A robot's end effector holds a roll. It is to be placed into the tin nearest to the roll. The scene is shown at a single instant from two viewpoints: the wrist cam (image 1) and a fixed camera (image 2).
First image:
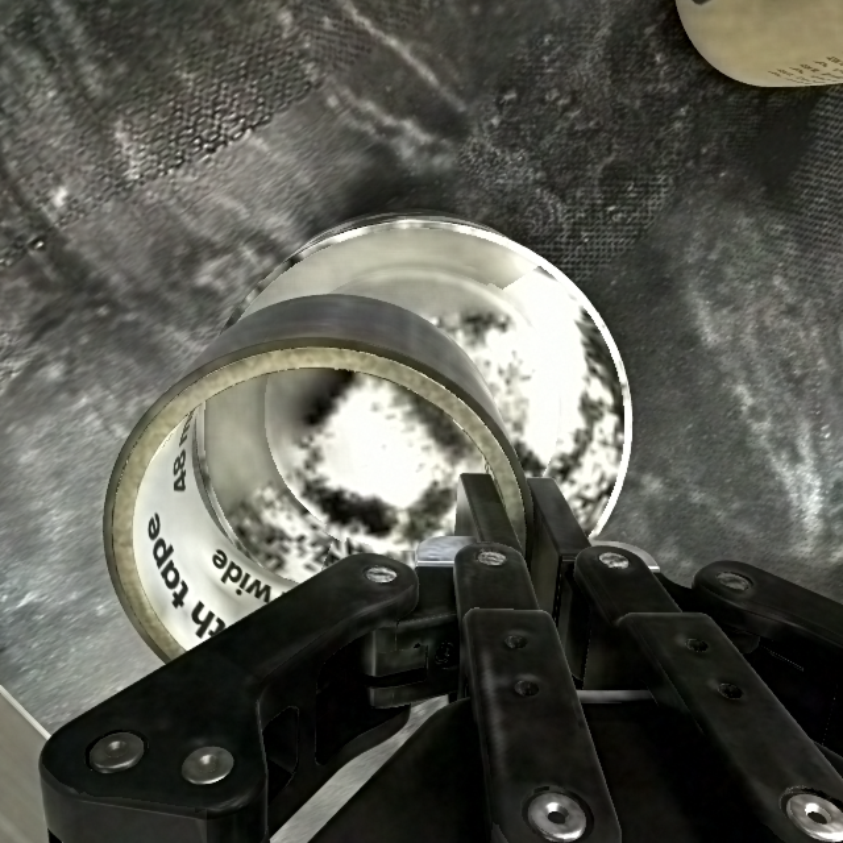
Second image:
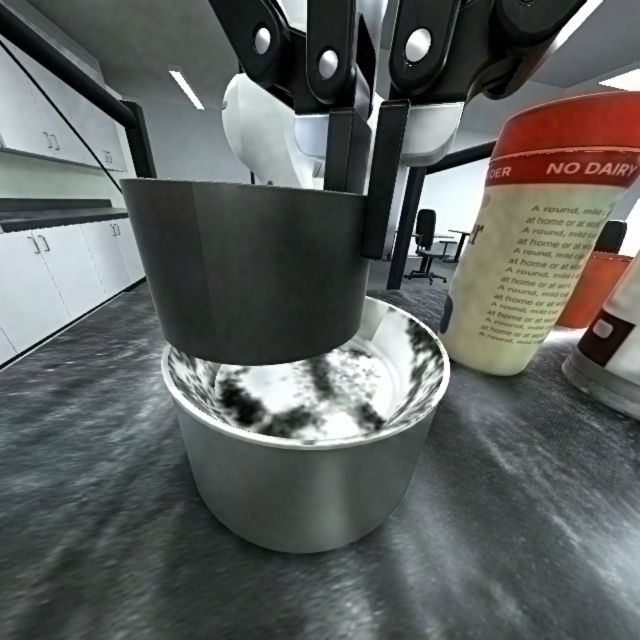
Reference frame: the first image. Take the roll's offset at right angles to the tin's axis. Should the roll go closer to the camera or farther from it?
Closer
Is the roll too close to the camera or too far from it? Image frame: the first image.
Too far
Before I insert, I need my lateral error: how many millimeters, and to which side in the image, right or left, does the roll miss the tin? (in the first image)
20.8 mm, left
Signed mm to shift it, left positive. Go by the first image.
-20.8 mm
